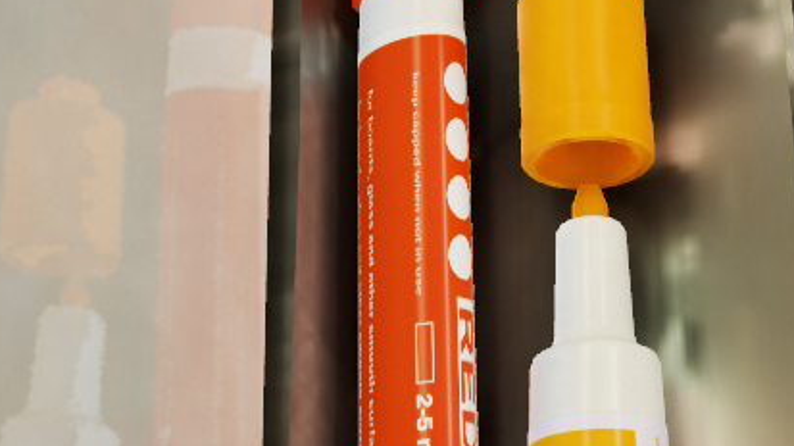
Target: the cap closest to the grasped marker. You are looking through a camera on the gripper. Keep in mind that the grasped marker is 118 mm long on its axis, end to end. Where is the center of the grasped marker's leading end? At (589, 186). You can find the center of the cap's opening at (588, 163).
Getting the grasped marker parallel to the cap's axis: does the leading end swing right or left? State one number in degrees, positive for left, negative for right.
1
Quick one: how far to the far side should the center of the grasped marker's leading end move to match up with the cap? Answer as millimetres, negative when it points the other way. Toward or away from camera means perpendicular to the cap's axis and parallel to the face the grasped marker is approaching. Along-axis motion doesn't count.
-3.4
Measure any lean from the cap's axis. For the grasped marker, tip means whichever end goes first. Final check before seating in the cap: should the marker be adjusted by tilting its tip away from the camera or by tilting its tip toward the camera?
It should be adjusted by tilting its tip 3° toward the camera.
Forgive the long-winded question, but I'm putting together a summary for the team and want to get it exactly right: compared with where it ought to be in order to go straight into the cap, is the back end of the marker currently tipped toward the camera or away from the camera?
Toward
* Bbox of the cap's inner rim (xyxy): [536, 141, 639, 184]
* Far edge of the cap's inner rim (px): (589, 184)
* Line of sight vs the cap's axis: 66°
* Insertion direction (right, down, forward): [-0.04, -0.92, 0.39]
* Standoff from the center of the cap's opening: 1.8 mm
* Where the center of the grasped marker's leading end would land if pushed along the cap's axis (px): (588, 173)
